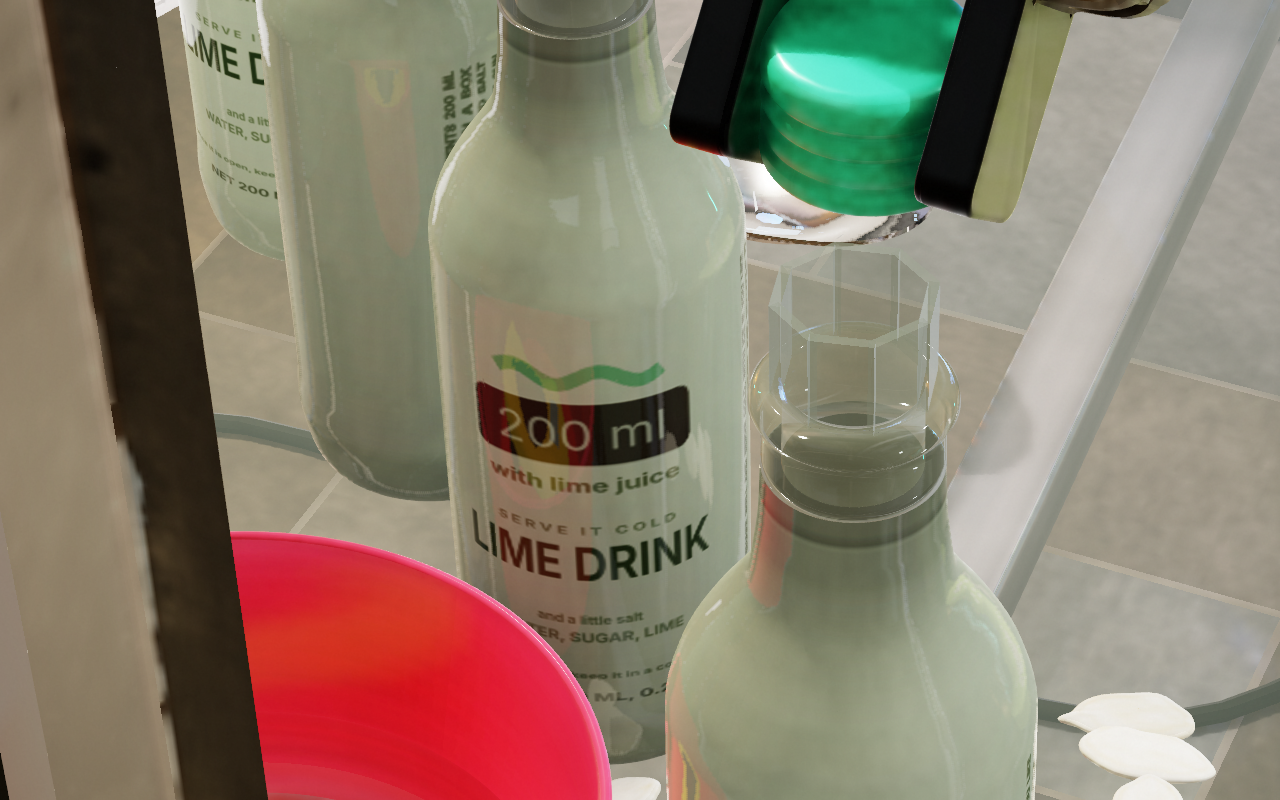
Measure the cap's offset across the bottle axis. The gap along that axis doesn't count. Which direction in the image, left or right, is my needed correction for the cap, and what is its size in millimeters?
Left, 1.6 mm

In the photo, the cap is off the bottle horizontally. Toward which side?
The right side

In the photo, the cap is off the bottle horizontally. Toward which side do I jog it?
The left side

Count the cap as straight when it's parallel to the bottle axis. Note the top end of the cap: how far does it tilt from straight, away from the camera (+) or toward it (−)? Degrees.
-2°

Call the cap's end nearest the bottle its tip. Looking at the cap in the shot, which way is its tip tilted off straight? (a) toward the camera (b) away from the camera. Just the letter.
b

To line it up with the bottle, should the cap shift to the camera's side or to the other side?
the camera's side

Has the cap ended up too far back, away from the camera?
Yes

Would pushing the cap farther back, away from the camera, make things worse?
Yes
